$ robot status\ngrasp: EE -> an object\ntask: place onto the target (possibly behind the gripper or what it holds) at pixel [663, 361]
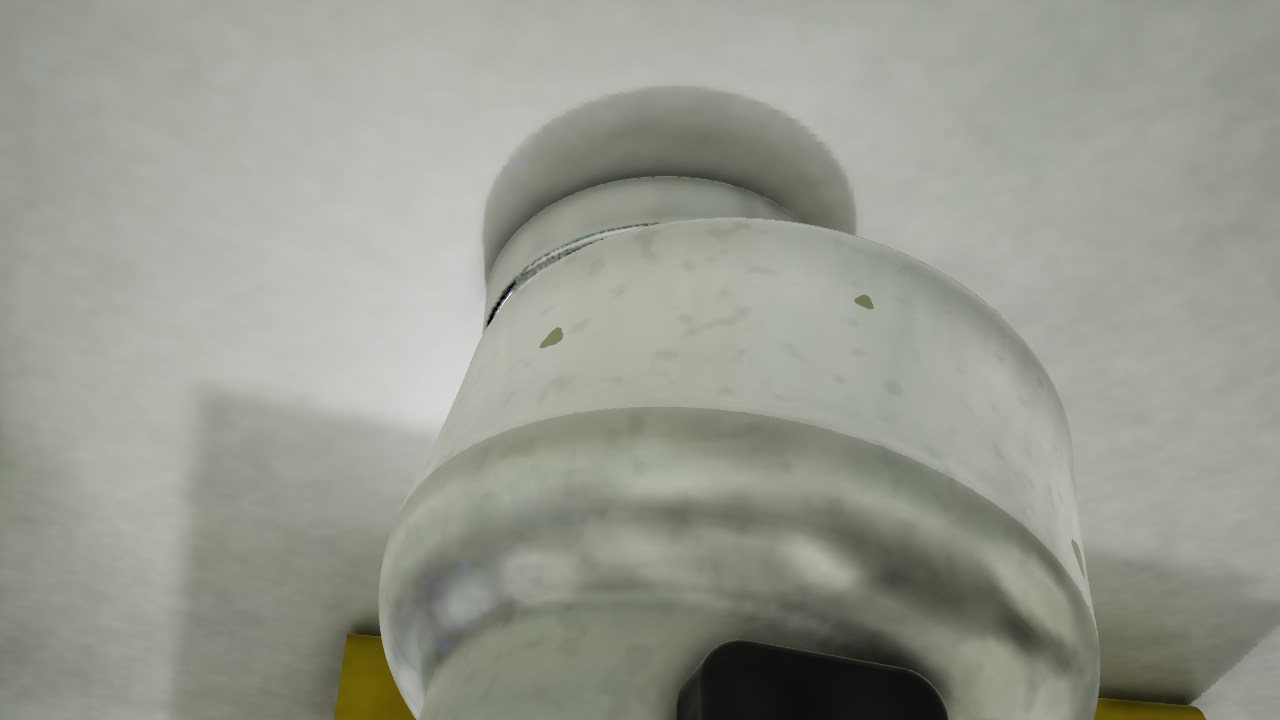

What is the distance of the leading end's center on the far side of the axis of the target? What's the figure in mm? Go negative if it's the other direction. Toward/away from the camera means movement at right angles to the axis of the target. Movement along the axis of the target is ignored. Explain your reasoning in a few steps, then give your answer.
Leading end at (758, 440), target at (663, 361)
Gap along the axis ≈ 40.9 mm
Pushed straight on, it lands at (739, 227)
Its miss has a component of 128.9 px towards the camera
Scale that way ≈ 4.14 px/mm
Offset = 128.9 / 4.14 = 31.1 mm
Answer: -31.1
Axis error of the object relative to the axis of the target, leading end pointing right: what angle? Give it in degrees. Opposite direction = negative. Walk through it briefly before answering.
Leading end at (758, 440)
20 mm back along its center line: (739, 562)
If it were straight, that would be at (770, 572)
The difference has a component of 31.3 px left
At about 8.24 px/mm, that's 31.3 / 8.24 = 3.8 mm
Its tail end leans asin(3.8 / 20) = 11° that way, so its leading end points right
Answer: 11
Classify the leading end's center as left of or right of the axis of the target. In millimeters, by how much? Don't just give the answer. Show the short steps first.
Leading end at (758, 440), target at (663, 361)
Gap along the axis ≈ 40.9 mm
Pushed straight on, it lands at (739, 227)
Its miss has a component of 83.6 px right
Scale that way ≈ 6.05 px/mm
Offset = 83.6 / 6.05 = 13.8 mm
Answer: right, 13.8 mm
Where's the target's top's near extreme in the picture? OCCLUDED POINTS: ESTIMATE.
(650, 229)
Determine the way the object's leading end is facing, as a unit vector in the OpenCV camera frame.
[0.19, -0.69, 0.70]
